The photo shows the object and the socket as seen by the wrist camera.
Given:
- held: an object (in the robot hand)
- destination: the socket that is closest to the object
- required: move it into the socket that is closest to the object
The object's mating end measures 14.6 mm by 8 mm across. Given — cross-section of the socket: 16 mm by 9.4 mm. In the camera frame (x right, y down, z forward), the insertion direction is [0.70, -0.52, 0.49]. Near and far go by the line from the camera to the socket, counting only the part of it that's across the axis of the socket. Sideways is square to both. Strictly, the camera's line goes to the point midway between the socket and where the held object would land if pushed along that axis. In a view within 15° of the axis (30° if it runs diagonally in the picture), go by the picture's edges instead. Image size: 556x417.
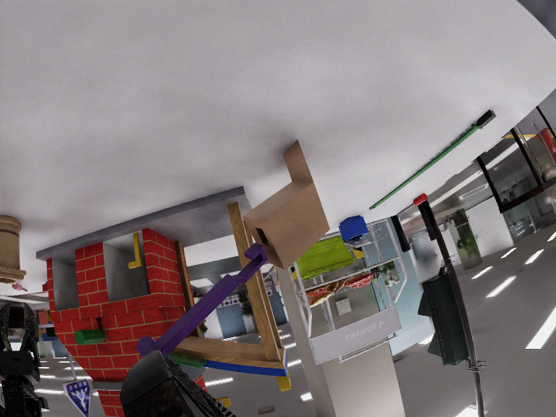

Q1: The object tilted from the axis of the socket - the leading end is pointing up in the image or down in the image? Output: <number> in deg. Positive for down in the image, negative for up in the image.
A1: -5

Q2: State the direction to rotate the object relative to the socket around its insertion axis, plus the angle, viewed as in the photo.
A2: counterclockwise, 11°

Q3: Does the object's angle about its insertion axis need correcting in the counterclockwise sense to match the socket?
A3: Yes.

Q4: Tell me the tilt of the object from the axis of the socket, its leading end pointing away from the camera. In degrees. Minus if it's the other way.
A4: +6

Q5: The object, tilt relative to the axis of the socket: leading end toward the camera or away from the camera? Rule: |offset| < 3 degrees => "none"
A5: away

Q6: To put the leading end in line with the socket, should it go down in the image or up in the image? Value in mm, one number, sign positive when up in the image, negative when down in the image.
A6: +7

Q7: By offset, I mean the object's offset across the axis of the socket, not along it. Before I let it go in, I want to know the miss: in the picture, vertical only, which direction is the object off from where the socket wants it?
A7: Down

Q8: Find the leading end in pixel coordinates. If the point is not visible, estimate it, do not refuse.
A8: (261, 251)

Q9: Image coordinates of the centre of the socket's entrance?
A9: (262, 237)

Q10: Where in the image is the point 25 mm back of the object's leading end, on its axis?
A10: (238, 274)

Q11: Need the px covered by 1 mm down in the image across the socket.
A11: 1.4

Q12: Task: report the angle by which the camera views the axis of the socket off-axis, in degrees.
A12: 67

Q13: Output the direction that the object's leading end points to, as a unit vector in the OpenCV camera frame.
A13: [0.60, -0.55, 0.59]

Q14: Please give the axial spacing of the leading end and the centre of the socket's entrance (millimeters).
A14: 7

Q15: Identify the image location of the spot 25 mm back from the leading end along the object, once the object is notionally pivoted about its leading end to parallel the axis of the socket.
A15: (235, 272)

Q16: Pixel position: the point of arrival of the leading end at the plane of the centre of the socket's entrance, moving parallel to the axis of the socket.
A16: (268, 245)
